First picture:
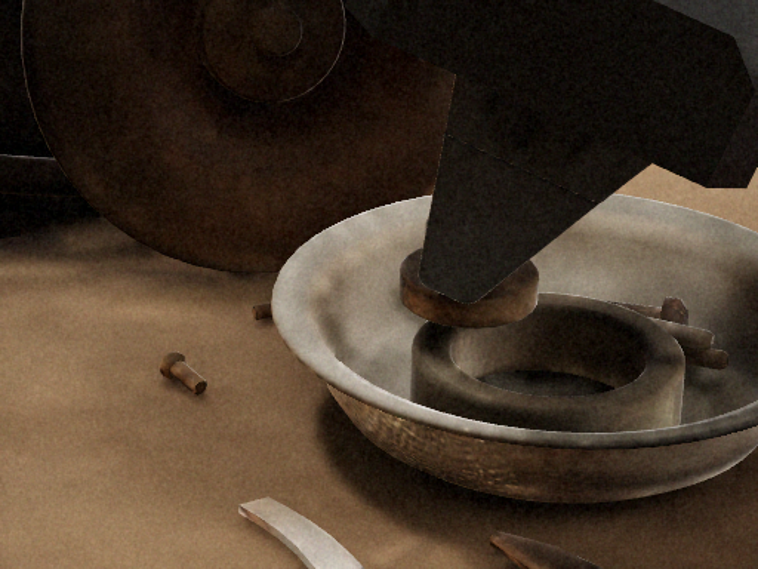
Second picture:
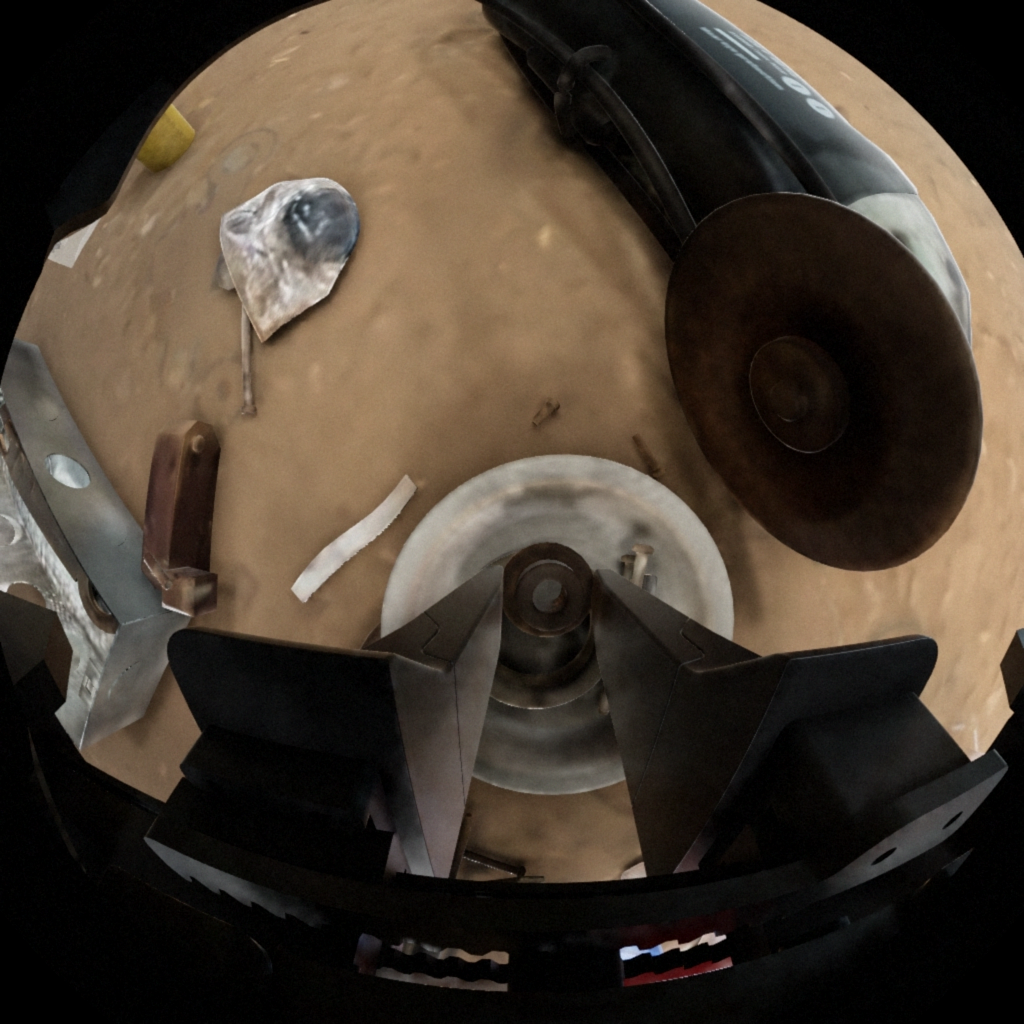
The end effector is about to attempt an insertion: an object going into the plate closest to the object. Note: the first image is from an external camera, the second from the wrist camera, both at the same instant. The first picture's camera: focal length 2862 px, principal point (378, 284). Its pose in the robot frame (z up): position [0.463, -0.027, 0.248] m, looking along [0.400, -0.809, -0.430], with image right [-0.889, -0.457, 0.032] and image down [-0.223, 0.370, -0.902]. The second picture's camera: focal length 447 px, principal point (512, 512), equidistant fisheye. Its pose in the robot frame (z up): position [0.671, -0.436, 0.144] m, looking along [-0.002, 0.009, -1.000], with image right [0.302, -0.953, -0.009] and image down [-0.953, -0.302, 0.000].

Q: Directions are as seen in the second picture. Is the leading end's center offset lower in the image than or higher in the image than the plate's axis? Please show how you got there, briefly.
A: Leading end at (546, 587), plate at (564, 643)
Gap along the axis ≈ 1.2 mm
Pushed straight in, it lands at (545, 586)
Its miss has a component of 57.4 px toward the top of the picture
Scale that way ≈ 3.51 px/mm
Offset = 57.4 / 3.51 = 16.4 mm
=> higher
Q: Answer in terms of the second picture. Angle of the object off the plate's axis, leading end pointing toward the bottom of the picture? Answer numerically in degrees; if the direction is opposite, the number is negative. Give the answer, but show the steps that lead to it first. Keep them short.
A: Leading end at (546, 587)
10 mm back along its center line: (548, 594)
If it were straight, that would be at (548, 593)
The difference has a component of 0.3 px toward the bottom of the picture
At about 3.95 px/mm, that's 0.3 / 3.95 = 0.1 mm
Its back end leans asin(0.1 / 10) = 1° that way, so its leading end points toward the top of the picture
=> -1
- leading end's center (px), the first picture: (468, 298)
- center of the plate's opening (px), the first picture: (561, 301)
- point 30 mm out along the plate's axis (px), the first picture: (571, 148)
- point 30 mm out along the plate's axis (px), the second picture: (578, 682)
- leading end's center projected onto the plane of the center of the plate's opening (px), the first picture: (467, 304)
